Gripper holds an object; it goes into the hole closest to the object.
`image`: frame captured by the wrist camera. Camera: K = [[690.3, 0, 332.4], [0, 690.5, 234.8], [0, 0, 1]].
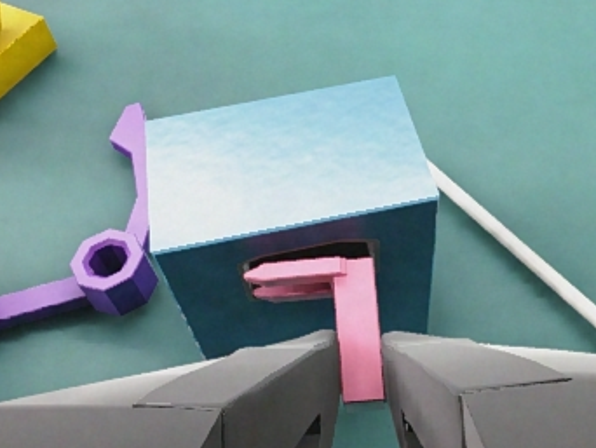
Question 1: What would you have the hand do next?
Swing the object's back end 8° right and 12° towards the camera, pivoting on its leading end. Roll it 2° clockwise, as seen from its back end. Move the object 5.3 mm away from the camera. Then push it straight in.

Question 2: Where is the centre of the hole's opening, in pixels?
[311, 269]

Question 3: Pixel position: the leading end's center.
[311, 272]

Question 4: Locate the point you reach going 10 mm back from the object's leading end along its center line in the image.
[313, 320]

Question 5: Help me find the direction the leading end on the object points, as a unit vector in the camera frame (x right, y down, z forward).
[-0.06, -0.91, 0.41]

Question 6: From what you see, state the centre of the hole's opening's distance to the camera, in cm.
14.6 cm

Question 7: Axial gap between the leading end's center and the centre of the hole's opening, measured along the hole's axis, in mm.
4.1 mm

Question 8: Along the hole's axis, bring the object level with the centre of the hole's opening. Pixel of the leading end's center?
[307, 255]
